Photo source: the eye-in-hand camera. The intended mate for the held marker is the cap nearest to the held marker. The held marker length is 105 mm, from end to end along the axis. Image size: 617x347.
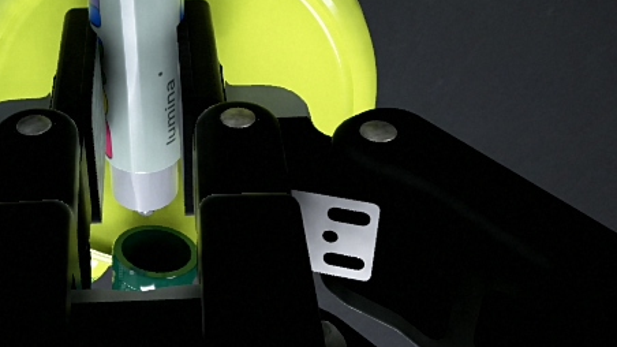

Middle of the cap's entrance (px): x=156, y=250
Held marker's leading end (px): x=146, y=213
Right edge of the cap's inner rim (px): x=191, y=254
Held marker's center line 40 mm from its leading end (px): x=137, y=57
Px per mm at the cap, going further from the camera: 2.9
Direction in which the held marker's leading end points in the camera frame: [0.02, 0.72, 0.69]
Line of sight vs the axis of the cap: 52.9°
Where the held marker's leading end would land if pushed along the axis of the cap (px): x=142, y=240
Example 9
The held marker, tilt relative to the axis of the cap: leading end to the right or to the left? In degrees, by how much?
Right, 6.8°
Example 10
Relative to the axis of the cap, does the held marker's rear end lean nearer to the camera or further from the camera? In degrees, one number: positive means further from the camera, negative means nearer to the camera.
-11.9
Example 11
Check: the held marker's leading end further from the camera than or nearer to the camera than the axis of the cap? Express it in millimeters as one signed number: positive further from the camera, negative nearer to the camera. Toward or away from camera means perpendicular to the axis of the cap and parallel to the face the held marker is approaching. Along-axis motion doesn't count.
3
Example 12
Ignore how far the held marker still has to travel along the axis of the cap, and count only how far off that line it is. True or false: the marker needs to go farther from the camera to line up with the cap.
False
